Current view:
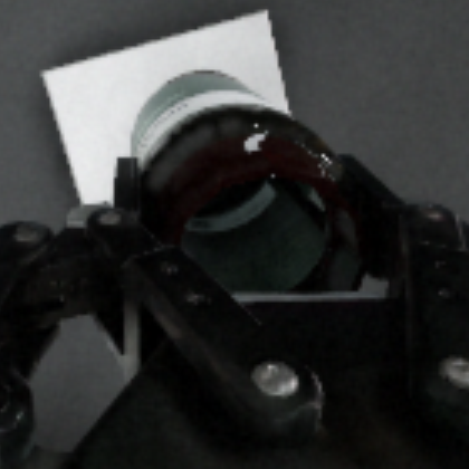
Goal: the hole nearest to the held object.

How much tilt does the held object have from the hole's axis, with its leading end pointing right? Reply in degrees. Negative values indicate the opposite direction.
-1
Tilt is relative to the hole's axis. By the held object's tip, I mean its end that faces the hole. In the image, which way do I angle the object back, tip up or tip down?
Tip down
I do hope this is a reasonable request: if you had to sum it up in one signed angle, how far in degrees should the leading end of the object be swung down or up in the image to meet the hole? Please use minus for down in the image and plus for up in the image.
-3°
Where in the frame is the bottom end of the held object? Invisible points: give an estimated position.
(200,142)
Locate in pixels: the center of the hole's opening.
(202,132)
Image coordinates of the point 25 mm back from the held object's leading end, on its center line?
(209,158)
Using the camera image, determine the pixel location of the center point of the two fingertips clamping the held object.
(227,178)
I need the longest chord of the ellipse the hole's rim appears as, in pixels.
126
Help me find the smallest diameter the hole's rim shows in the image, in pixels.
122
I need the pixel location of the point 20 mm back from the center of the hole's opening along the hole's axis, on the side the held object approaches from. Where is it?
(208,140)
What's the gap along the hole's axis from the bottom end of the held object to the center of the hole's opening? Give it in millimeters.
Unclear from nearly end-on: roughly 24 to 51 mm. A side view would help.
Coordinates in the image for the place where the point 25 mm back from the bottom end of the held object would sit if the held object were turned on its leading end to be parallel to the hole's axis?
(208,154)
